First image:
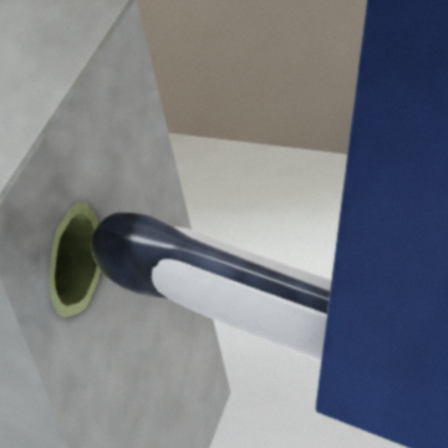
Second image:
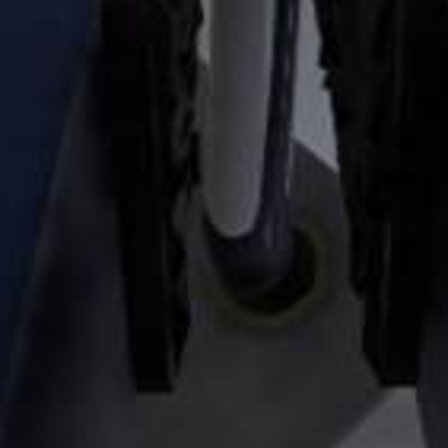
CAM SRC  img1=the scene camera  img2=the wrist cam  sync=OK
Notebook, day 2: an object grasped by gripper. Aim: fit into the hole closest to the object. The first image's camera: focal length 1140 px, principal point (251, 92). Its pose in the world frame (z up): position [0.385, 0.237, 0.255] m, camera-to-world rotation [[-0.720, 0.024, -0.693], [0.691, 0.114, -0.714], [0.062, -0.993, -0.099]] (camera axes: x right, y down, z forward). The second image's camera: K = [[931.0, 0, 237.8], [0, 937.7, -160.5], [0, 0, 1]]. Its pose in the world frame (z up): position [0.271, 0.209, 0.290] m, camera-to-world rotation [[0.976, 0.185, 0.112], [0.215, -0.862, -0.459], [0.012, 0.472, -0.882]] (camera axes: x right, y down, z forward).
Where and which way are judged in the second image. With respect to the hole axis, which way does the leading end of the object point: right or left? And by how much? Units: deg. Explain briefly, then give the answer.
Leading end at (247, 267)
30 mm back along its center line: (248, 54)
If it were straight, that would be at (173, 75)
The difference has a component of 77.9 px right
At about 9.92 px/mm, that's 77.9 / 9.92 = 7.9 mm
Its back end leans asin(7.9 / 30) = 15° that way, so its leading end points left
Final answer: left, 15°

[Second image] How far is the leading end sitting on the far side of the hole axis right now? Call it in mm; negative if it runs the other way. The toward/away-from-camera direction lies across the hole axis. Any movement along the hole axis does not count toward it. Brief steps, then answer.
The second image: leading end at (247, 267), hole at (267, 266)
The first image: leading end at (108, 243), hole at (77, 260)
Let g be the gap along the axis, d the offset away from the second image's camera, and s the offset to the right in the second image
s ≈ -2.3 mm
In the second image it looks 0.8 mm out along the axis: 0.63 g + 0.78 d + 0.01 s = 0.8
In the first image it looks 3.7 mm out along the axis: 0.9 g + 0.24 d - 0.37 s = 3.7
Solving: g = 3.7 mm, d = -1.9 mm
Final answer: -1.9
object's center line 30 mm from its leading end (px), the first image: (297, 303)
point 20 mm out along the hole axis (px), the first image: (216, 281)
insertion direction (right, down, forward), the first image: [-0.94, -0.09, 0.32]
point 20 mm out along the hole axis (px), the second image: (224, 148)
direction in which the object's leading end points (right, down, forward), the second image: [0.00, 0.91, 0.41]
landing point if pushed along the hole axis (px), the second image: (254, 287)
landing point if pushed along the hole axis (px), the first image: (83, 239)

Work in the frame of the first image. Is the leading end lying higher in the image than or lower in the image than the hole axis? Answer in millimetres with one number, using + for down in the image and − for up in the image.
-2.8

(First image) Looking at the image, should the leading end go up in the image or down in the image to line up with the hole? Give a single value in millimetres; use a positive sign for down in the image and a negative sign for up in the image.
2.8

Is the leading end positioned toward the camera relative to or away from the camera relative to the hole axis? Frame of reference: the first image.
away

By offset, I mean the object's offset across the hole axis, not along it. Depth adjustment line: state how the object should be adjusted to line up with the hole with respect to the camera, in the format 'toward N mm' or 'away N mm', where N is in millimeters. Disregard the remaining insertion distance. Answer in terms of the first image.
toward 0.9 mm
